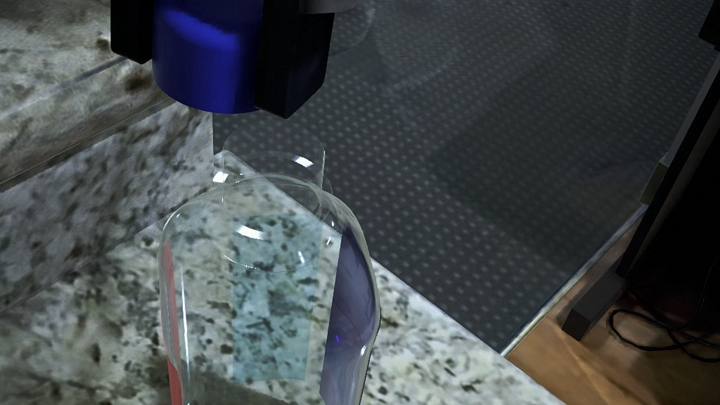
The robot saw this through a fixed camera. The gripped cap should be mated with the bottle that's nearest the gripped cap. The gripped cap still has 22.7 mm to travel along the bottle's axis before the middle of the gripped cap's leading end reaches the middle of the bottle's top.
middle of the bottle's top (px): (274, 152)
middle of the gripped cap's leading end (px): (222, 73)
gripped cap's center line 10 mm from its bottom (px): (225, 35)
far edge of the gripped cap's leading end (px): (224, 36)
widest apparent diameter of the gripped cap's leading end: 139 px
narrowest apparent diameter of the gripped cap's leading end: 78 px
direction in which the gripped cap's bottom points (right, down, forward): [-0.17, 0.73, 0.66]
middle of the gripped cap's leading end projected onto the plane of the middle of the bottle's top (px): (223, 147)

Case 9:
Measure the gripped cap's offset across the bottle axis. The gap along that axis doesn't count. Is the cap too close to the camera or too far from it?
Too far

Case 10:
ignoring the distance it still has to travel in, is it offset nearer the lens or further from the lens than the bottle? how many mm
further from the lens, 1.5 mm

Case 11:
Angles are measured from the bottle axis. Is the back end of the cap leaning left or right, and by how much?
Right, 4.0°

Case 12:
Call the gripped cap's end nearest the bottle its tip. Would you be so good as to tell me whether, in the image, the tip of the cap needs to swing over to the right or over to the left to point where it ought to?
It needs to swing 4.0° over to the right.

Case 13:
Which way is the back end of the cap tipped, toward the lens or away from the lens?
Away from the lens

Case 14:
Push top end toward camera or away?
toward
